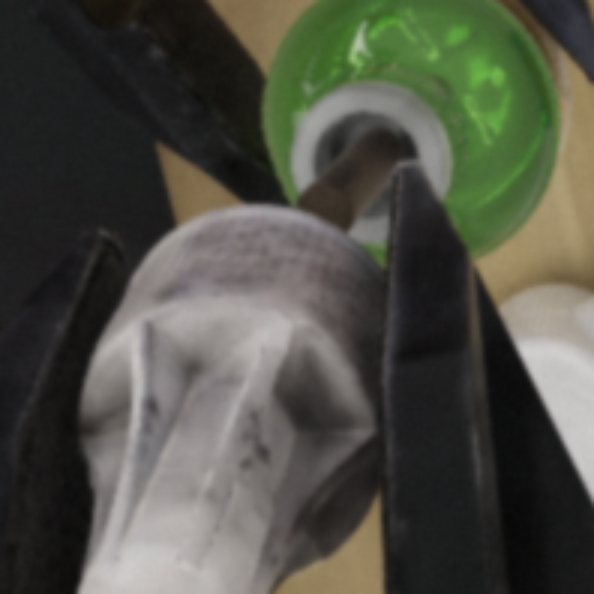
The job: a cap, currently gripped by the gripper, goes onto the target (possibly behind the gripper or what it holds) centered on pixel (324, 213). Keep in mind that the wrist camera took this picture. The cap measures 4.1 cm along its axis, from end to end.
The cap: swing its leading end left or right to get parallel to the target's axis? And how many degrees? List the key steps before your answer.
Leading end at (265, 343)
30 mm back along its center line: (192, 538)
If it were straight, that would be at (152, 486)
The difference has a component of 38.4 px right
At about 12.76 px/mm, that's 38.4 / 12.76 = 3.0 mm
Its tail end leans asin(3.0 / 30) = 6° that way, so its leading end points left
So: 6 degrees right
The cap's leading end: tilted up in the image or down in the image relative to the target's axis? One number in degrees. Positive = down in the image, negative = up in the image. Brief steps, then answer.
Leading end at (265, 343)
30 mm back along its center line: (192, 538)
If it were straight, that would be at (152, 486)
The difference has a component of 49.6 px down in the image
At about 13.2 px/mm, that's 49.6 / 13.2 = 3.8 mm
Its tail end leans asin(3.8 / 30) = 7° that way, so its leading end points up in the image
So: -7
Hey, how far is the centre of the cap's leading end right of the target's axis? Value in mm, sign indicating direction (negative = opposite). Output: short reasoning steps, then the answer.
Leading end at (265, 343), target at (324, 213)
Gap along the axis ≈ 29.2 mm
Pushed straight on, it lands at (336, 253)
Its miss has a component of 12.3 px right
Scale that way ≈ 8.46 px/mm
Offset = 12.3 / 8.46 = 1.5 mm
So: 1.5
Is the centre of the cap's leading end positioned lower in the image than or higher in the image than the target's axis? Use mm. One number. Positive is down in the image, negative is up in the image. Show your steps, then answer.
Leading end at (265, 343), target at (324, 213)
Gap along the axis ≈ 29.2 mm
Pushed straight on, it lands at (336, 253)
Its miss has a component of 38.7 px down in the image
Scale that way ≈ 8.61 px/mm
Offset = 38.7 / 8.61 = 4.5 mm
So: 4.5
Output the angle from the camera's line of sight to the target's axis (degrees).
21
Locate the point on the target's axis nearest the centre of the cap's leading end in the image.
(250, 295)
